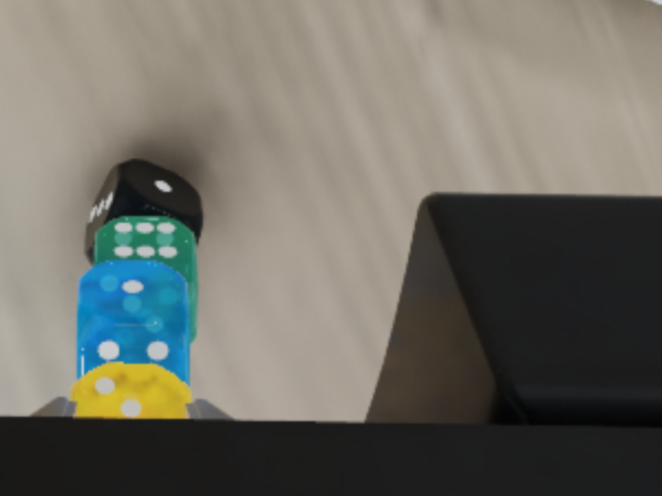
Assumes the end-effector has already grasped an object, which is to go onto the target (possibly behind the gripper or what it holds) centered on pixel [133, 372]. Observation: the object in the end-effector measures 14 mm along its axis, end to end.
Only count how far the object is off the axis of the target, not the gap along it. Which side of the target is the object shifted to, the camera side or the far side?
The far side, 1.8 mm.
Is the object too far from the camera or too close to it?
Too far from the camera, by 1.8 mm.
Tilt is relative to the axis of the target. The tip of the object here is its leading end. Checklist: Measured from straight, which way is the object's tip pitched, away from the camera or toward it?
The tip is pitched 13° toward the camera.
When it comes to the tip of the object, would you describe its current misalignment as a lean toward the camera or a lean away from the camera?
Toward
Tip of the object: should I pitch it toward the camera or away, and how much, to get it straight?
Away, 13°
